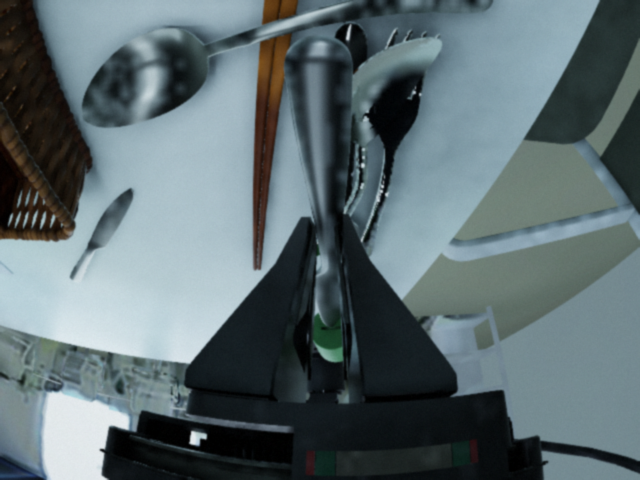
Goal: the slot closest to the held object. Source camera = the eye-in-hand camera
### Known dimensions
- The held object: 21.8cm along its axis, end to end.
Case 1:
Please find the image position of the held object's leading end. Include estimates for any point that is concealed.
(331, 326)

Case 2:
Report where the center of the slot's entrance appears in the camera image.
(331, 328)

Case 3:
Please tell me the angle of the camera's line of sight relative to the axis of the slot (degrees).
18

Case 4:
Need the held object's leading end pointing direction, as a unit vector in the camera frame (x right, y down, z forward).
[0.06, 0.53, 0.85]

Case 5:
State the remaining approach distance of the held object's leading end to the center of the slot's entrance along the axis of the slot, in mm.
Can't tell exactly at this size: roughly 0 to 22 mm. A closer look would settle it.

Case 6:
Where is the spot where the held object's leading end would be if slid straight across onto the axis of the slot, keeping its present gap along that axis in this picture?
(331, 326)

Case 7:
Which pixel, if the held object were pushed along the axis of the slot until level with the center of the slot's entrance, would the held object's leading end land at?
(331, 328)

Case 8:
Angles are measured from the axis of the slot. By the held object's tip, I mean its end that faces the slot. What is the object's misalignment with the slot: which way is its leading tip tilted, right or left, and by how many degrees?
Left, 3 degrees

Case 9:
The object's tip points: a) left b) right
a

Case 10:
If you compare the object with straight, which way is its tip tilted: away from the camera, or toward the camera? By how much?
Away from the camera, 3 degrees

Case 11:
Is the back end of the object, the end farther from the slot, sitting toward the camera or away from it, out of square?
Toward the camera
